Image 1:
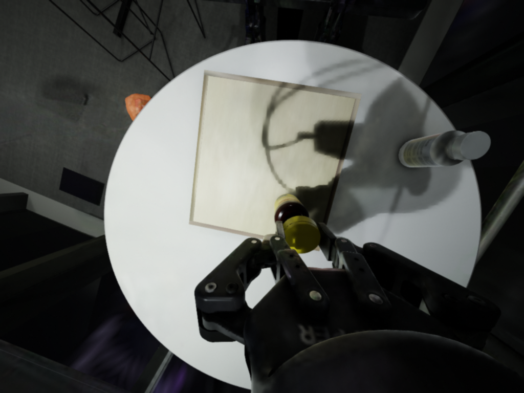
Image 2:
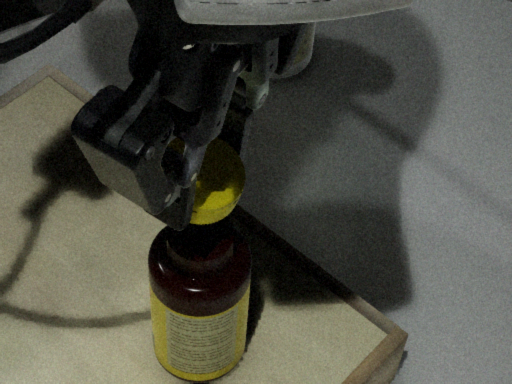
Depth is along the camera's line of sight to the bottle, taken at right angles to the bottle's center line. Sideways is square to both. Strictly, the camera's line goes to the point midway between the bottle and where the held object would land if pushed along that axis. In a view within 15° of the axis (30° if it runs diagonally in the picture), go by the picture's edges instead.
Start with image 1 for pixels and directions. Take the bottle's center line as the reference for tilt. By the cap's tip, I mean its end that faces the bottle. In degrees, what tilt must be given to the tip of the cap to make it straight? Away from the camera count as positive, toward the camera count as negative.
+14°

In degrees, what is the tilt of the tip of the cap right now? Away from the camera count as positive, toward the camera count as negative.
-14°

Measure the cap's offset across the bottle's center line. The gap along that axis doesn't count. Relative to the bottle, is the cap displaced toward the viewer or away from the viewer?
Toward the viewer

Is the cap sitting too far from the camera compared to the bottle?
No

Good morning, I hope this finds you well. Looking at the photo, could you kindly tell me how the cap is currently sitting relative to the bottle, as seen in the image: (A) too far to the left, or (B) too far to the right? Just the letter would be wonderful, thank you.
B
